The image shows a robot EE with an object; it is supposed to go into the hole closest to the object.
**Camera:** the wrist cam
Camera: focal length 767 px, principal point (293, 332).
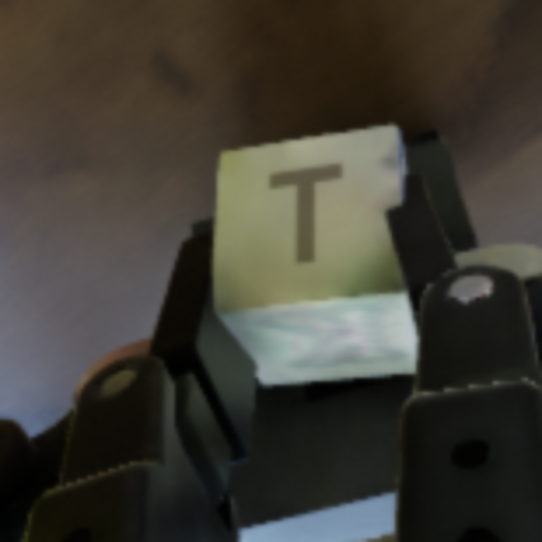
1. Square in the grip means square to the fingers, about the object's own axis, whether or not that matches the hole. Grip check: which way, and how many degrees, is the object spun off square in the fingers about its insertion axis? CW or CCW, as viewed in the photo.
CW 9°
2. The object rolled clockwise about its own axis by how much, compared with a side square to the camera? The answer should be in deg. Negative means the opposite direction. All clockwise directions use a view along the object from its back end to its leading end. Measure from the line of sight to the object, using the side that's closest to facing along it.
19
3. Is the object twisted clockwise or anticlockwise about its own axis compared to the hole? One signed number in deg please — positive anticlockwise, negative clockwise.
-10
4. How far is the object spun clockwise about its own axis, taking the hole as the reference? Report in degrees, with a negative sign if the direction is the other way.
10
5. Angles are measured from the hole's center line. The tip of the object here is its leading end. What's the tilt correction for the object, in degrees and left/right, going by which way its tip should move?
5° right
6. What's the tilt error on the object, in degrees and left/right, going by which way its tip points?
5° left
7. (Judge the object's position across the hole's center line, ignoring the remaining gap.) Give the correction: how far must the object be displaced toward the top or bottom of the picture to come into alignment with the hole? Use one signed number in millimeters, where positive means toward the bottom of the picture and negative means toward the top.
-3 mm
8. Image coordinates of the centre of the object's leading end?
(341, 305)
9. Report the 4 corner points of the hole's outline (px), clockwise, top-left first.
(258, 253), (421, 199), (466, 358), (283, 409)
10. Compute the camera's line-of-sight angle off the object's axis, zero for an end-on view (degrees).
30 degrees
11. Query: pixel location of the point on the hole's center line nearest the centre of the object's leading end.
(346, 288)
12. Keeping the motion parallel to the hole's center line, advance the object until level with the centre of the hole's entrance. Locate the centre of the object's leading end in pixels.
(349, 318)
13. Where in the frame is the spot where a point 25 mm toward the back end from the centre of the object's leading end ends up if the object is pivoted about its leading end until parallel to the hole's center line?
(298, 239)
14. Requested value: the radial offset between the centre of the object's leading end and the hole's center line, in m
0.004 m
